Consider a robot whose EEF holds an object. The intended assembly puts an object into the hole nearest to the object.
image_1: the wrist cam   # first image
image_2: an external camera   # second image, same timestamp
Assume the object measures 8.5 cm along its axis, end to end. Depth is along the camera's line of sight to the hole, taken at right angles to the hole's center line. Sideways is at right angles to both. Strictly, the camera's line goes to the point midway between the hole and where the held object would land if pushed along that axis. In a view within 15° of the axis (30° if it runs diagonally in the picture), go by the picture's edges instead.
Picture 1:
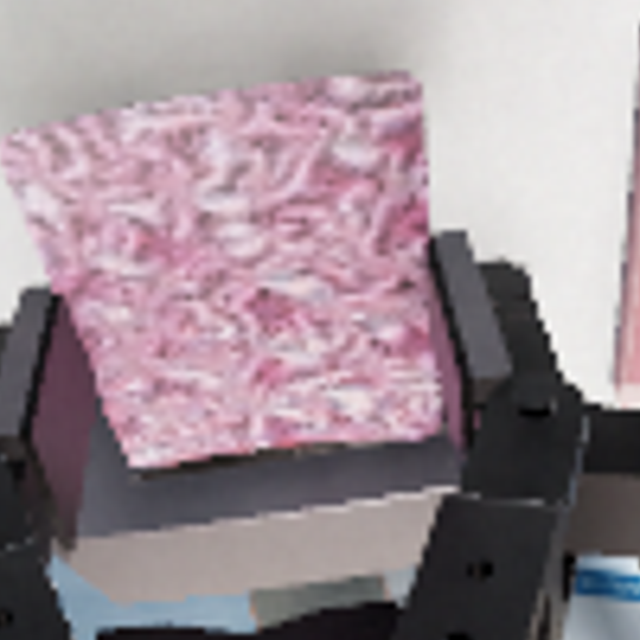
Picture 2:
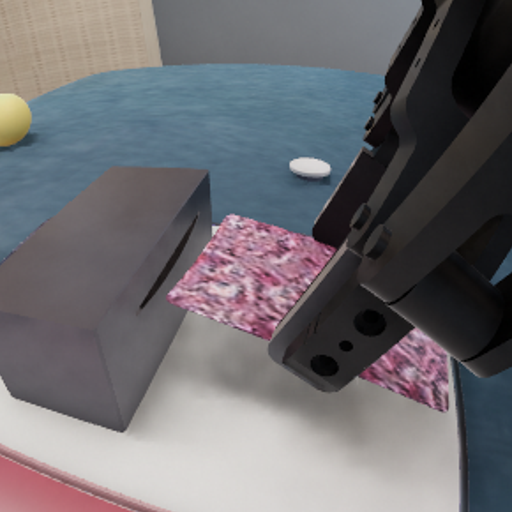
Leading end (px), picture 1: x=284, y=449
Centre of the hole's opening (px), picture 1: x=285, y=447
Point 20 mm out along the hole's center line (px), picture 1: x=261, y=404
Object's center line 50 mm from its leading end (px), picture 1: x=243, y=276
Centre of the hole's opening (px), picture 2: x=173, y=259
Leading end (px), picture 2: x=199, y=253
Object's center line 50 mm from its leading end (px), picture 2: x=349, y=304
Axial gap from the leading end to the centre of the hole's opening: 9.9 mm
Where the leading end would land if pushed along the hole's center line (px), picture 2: x=170, y=249
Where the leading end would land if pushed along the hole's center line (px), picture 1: x=295, y=469
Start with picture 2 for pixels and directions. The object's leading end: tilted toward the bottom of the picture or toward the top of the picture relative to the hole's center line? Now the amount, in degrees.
Up, 10 degrees
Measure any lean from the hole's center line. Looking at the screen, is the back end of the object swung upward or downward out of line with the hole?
downward
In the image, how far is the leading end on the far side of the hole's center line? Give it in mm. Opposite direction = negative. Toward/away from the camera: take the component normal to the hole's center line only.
-4.0
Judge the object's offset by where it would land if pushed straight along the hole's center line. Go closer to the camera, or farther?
Farther.
